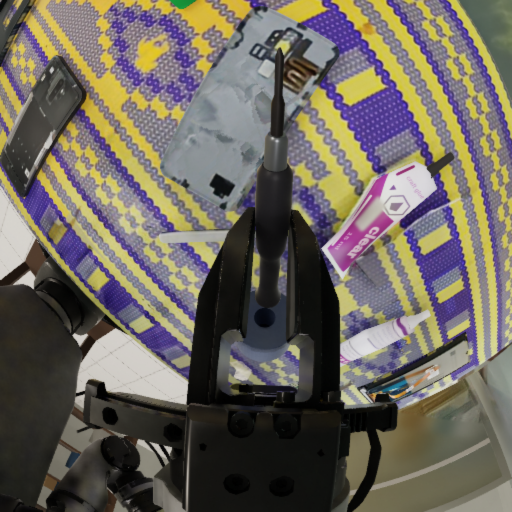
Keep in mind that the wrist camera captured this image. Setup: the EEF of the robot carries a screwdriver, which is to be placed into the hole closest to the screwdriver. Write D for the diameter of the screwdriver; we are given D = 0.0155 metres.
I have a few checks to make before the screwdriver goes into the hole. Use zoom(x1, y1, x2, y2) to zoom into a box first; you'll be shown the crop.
zoom(210, 220, 360, 370)
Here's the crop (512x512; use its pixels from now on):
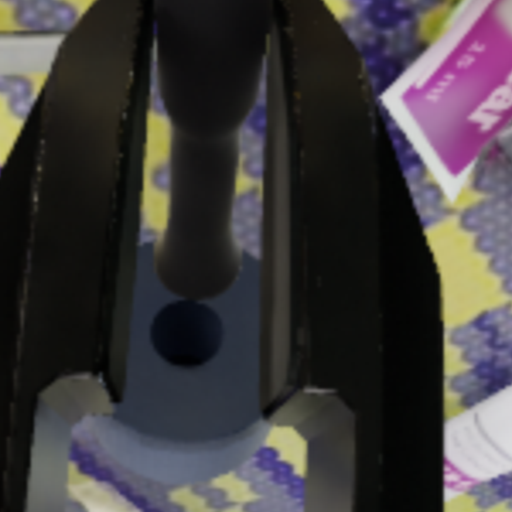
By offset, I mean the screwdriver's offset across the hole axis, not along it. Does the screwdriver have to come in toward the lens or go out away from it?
out
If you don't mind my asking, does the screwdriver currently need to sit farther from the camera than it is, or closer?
farther
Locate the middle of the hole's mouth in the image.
(187, 332)
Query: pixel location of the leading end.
(197, 262)
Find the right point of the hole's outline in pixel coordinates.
(224, 336)
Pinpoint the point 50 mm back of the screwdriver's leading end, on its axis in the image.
(208, 81)
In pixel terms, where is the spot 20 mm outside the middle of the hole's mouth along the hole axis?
(190, 293)
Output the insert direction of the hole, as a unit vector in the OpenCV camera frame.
[-0.01, 0.61, 0.79]
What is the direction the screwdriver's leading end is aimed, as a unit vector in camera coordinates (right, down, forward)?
[0.01, 0.61, 0.79]
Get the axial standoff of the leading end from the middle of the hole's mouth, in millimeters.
41.4 mm
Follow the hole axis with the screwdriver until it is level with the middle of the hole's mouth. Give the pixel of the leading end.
(188, 351)
